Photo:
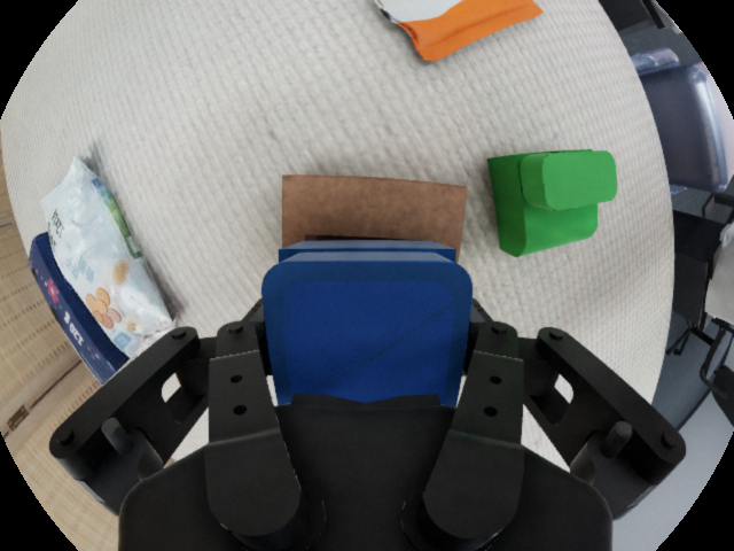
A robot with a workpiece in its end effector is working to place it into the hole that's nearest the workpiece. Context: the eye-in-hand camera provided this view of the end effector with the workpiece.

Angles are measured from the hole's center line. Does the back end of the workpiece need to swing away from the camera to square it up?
Yes

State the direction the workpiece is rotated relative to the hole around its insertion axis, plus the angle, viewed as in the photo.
counterclockwise, 3°

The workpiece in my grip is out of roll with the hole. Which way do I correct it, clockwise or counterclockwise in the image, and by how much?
Clockwise, by 3°.

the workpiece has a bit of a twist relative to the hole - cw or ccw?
ccw
